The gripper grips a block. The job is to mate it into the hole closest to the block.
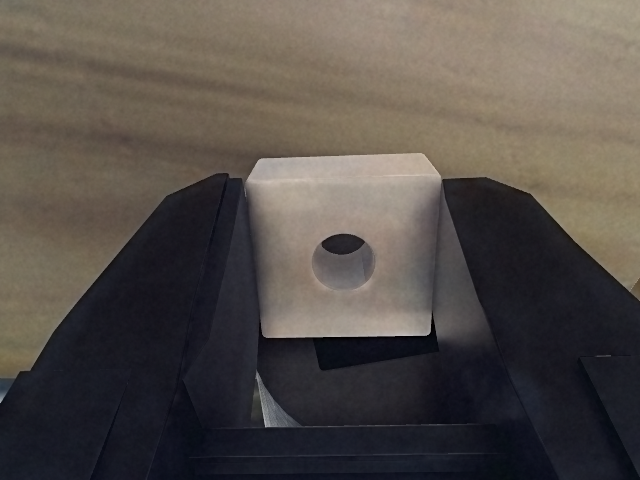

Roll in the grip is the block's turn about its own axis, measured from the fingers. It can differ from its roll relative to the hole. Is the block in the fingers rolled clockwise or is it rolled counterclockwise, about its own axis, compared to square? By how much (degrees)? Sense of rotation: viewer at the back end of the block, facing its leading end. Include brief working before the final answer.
Across its leading end, its midline runs from (266, 317) to (423, 314)
Square in the fingers, that would run from (266, 316) to (423, 315)
So it's rolled about 1° counterclockwise
Answer: 1° counterclockwise
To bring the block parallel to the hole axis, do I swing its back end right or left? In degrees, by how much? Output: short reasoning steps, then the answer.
Leading end at (344, 315)
20 mm back along its center line: (343, 216)
If it were straight, that would be at (344, 228)
The difference has a component of 2.5 px left
At about 5.89 px/mm, that's 2.5 / 5.89 = 0.4 mm
Its back end leans asin(0.4 / 20) = 1° that way, so its leading end points right
Answer: 1° right
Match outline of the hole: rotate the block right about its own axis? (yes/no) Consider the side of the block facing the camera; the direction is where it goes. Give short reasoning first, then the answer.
Across its leading end, its midline runs from (266, 317) to (423, 314)
Matched to the hole, that would run from (266, 325) to (419, 307)
So it's rolled about 11° left
Answer: yes
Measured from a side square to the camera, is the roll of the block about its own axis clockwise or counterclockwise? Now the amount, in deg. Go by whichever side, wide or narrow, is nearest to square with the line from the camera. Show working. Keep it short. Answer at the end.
Across its leading end, its midline runs from (266, 317) to (423, 314)
Square to the camera, that would run from (267, 316) to (423, 315)
So it's rolled about 1° counterclockwise
Answer: 1° counterclockwise
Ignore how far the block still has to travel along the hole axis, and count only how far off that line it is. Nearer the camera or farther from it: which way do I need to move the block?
Farther from it.
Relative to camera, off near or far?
Near
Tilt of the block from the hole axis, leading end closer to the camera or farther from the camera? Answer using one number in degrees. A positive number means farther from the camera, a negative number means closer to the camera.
-13
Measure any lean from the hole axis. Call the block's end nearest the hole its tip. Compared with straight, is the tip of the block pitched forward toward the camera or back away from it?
The tip is pitched forward toward the camera.
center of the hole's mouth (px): (391, 324)
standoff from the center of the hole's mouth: 4.3 mm
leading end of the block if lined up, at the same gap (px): (392, 308)
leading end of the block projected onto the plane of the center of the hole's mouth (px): (344, 331)
